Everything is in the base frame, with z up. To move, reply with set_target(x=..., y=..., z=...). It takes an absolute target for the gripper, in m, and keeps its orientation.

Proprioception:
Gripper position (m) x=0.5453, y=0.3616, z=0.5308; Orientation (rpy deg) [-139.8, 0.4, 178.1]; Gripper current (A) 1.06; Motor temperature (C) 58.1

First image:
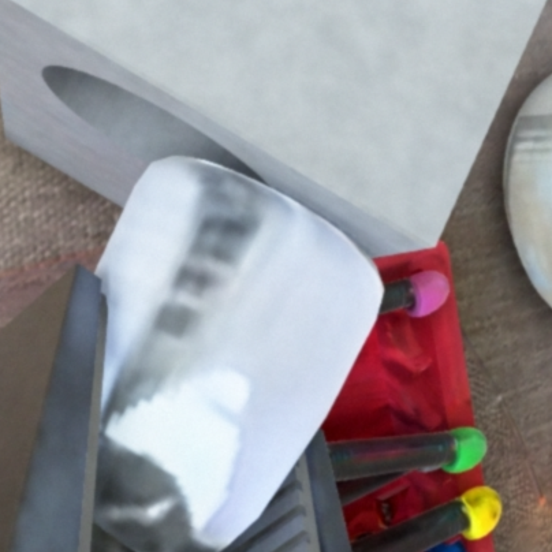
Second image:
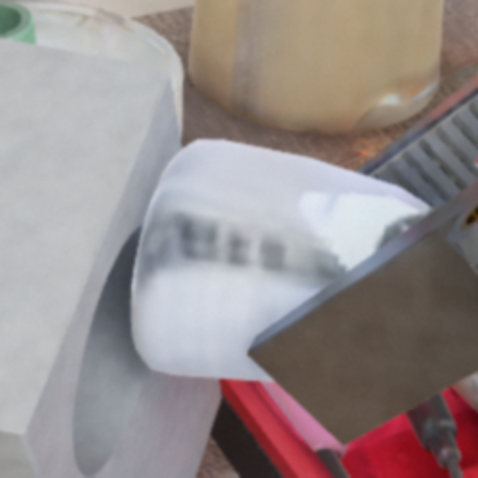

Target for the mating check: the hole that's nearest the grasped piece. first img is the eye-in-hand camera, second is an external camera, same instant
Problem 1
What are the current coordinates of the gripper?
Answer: x=0.5453, y=0.3616, z=0.5308
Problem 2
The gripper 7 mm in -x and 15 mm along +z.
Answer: set_target(x=0.5383, y=0.3616, z=0.5458)
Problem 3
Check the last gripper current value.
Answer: 1.06 A
